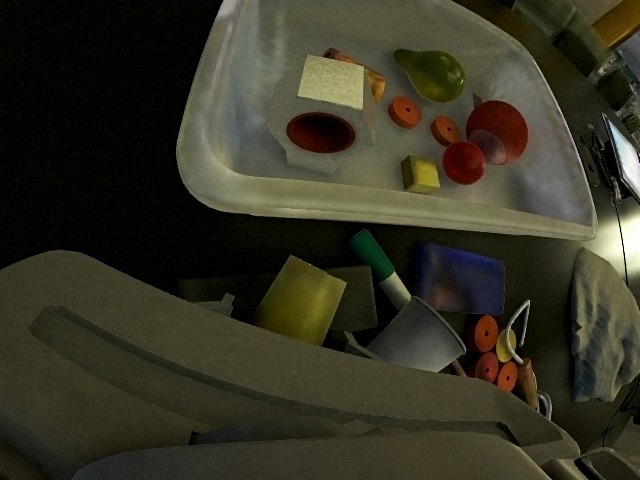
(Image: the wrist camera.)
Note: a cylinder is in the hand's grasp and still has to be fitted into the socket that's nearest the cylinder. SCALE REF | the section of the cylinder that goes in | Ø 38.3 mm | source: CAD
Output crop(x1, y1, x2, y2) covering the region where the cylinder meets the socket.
crop(170, 10, 530, 370)
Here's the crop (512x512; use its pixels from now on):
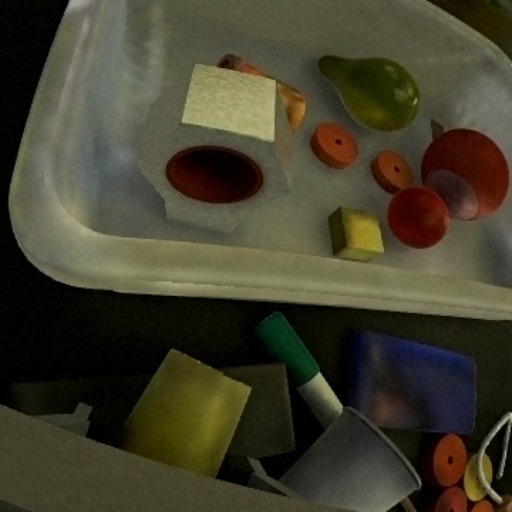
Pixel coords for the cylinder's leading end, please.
(211, 368)
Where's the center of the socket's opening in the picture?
(214, 177)
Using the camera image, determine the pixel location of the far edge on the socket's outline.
(212, 200)
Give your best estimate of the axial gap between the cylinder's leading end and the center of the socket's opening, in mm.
86.5
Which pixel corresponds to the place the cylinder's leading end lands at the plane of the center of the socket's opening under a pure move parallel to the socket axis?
(232, 170)
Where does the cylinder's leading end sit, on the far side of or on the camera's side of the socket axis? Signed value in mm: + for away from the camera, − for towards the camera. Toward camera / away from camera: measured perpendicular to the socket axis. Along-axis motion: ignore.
-6.7
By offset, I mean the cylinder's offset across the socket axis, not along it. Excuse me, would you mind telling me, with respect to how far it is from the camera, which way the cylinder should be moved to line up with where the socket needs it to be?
Farther from the camera
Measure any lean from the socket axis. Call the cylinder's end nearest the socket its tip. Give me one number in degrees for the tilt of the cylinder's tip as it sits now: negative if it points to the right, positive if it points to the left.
-20°
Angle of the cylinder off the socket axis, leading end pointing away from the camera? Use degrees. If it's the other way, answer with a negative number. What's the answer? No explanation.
-11
